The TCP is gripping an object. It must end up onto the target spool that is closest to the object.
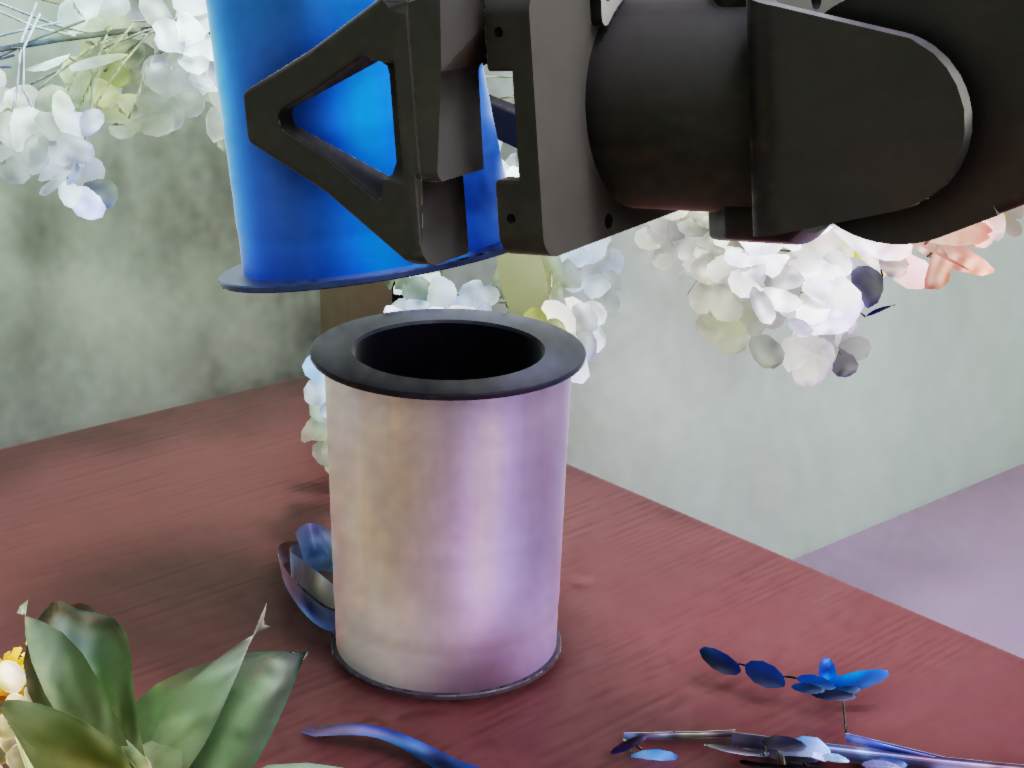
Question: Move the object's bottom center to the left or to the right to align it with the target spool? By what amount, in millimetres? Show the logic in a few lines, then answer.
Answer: Bottom at (380, 257), target spool at (448, 348)
Gap along the axis ≈ 34.7 mm
Pushed straight on, it lands at (381, 367)
Its miss has a component of 66.9 px to the left
Scale that way ≈ 3.23 px/mm
Offset = 66.9 / 3.23 = 20.7 mm
Answer: 20.7 mm right

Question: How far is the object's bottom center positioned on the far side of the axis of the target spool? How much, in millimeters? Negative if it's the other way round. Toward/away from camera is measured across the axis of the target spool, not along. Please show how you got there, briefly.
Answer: Bottom at (380, 257), target spool at (448, 348)
Gap along the axis ≈ 34.7 mm
Pushed straight on, it lands at (381, 367)
Its miss has a component of 19.1 px nearer to the camera
Scale that way ≈ 1.02 px/mm
Offset = 19.1 / 1.02 = 18.7 mm
Answer: -18.7

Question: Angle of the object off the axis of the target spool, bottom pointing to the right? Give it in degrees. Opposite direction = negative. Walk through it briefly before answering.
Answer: Bottom at (380, 257)
50 mm back along its center line: (352, 89)
If it were straight, that would be at (379, 89)
The difference has a component of 27.7 px to the left
At about 3.46 px/mm, that's 27.7 / 3.46 = 8.0 mm
Its upper end leans asin(8.0 / 50) = 9° that way, so its bottom points to the right
Answer: +9

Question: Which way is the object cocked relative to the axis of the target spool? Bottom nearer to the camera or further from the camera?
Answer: nearer

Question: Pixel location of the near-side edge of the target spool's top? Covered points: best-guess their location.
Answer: (451, 395)

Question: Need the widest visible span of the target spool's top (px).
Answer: 276

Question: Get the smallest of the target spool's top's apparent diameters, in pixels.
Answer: 86

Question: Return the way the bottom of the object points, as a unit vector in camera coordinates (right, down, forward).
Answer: [0.15, 0.96, 0.22]

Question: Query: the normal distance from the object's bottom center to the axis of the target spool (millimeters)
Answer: 27.9
